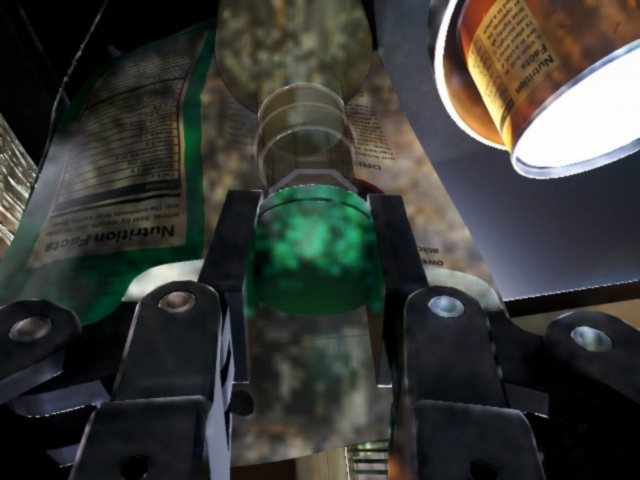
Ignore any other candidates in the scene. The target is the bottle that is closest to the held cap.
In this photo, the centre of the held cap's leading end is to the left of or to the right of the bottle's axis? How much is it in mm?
0.1 mm right
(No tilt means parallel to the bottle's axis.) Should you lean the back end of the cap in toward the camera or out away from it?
toward
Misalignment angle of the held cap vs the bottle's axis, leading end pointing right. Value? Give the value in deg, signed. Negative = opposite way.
+6.5
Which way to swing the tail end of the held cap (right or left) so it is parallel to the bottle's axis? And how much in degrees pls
6.5° right
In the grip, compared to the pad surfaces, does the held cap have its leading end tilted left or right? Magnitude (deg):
0.1° left
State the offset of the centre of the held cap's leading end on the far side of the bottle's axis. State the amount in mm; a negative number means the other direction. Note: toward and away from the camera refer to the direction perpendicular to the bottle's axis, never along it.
0.0
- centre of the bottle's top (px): (312, 203)
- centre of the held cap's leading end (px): (314, 219)
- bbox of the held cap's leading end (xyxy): [256, 183, 373, 248]
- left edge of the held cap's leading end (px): (256, 220)
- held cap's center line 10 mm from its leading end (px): (314, 260)
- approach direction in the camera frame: [-0.09, -0.74, 0.67]
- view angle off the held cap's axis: 56.5°
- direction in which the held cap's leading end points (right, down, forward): [0.01, -0.85, 0.52]
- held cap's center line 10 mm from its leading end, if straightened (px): (319, 254)
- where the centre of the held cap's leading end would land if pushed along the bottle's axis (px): (312, 203)
